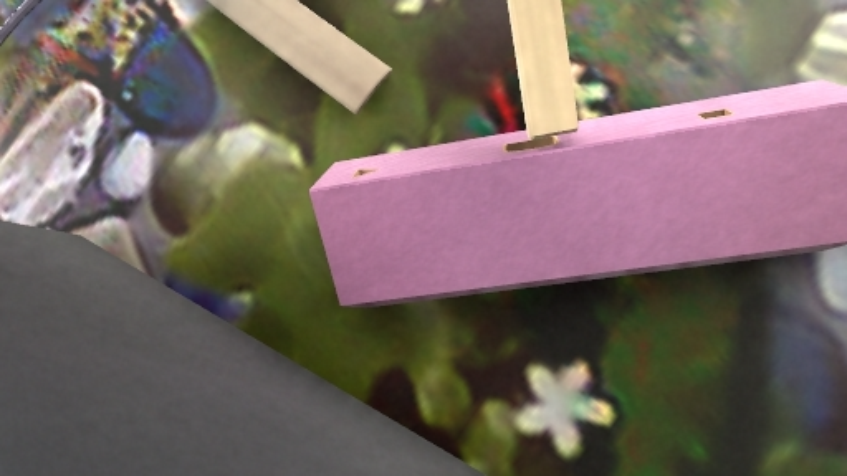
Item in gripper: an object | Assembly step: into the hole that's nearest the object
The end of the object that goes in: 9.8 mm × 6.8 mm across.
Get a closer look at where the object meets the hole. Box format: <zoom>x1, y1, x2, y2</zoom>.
<zoom>480, 0, 680, 200</zoom>
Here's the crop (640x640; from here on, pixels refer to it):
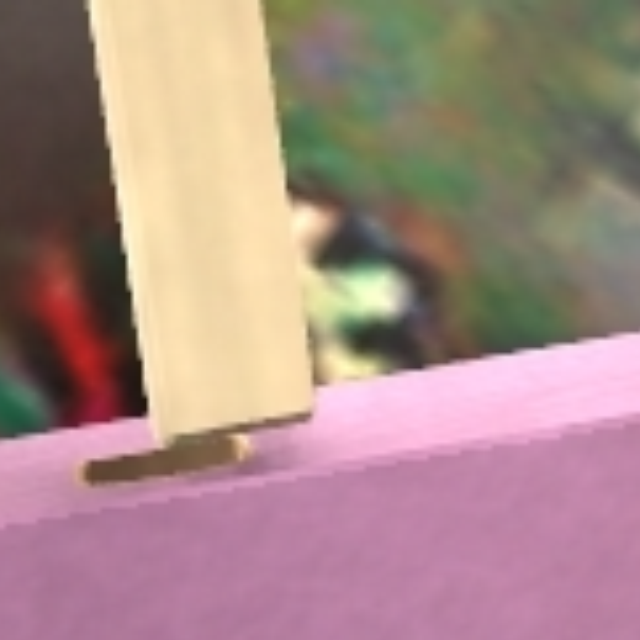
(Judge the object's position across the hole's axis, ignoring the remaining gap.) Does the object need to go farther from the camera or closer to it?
Farther from the camera, by 4.5 mm.
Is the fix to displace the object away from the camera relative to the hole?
Yes
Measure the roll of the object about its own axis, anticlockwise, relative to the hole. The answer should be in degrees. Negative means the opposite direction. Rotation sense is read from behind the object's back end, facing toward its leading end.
6
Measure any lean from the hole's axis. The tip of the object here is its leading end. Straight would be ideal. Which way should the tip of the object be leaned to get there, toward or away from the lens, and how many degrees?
Away from the lens, 12°
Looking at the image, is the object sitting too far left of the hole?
No
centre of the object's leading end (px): (237, 434)
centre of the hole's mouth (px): (162, 462)
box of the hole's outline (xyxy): [82, 438, 244, 484]
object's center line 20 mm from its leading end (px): (187, 107)
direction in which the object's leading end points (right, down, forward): [0.18, 0.97, 0.15]
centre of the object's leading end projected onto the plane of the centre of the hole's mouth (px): (241, 467)
